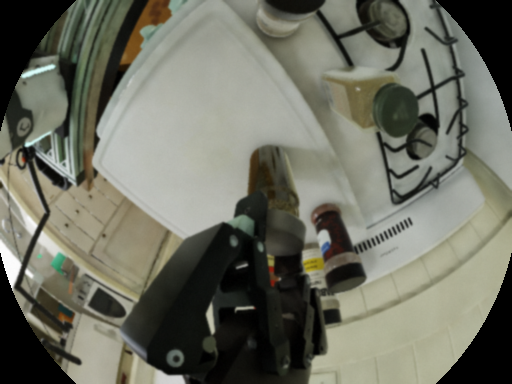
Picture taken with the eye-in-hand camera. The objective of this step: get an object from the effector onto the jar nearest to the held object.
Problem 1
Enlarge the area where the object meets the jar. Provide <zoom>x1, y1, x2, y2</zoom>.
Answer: <zoom>220, 160, 330, 270</zoom>
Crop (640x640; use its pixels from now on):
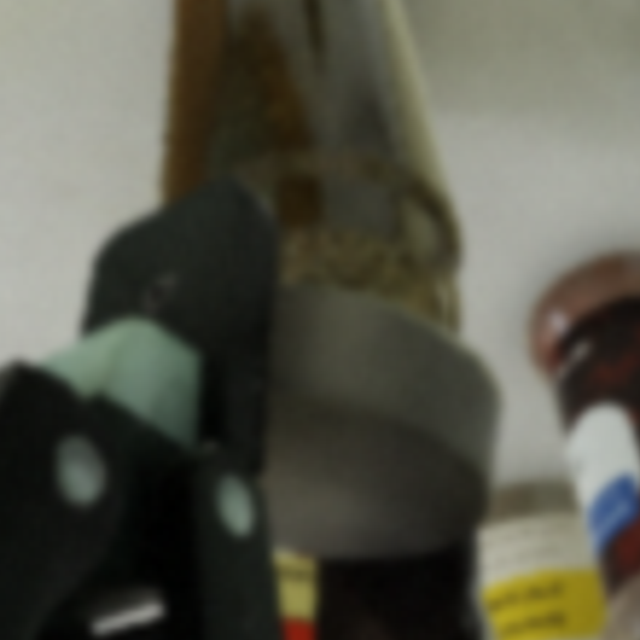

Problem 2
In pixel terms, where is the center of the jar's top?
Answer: [316, 335]

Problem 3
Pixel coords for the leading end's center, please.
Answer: [320, 390]

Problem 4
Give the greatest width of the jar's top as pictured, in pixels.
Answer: 295

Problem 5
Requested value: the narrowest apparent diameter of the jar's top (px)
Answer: 199

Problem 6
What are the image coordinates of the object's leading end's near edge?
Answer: [303, 280]

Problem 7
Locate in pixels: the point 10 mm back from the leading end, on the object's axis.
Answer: [305, 461]

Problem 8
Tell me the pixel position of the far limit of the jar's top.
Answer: [323, 425]

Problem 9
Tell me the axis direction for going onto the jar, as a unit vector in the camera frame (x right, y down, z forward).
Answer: [0.01, -0.64, 0.77]

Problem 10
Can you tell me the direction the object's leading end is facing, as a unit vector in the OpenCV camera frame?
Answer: [0.23, -0.74, 0.63]

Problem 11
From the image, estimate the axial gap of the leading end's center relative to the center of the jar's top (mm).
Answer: 11.2

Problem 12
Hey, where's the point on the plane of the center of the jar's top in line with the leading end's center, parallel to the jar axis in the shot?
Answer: [314, 324]

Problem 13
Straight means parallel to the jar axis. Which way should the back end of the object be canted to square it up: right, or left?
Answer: It should be canted right.

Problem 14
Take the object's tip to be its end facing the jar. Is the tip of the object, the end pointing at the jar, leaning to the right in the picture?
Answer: Yes

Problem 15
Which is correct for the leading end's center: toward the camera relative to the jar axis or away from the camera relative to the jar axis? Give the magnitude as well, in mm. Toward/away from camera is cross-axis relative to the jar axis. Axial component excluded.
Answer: 2.2 mm toward

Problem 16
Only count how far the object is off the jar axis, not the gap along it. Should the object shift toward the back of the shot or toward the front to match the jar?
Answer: Toward the back

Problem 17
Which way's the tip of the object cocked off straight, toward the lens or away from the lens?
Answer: Toward

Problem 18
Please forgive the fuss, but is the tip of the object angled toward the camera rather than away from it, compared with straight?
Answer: Yes

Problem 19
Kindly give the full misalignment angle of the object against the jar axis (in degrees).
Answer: 16
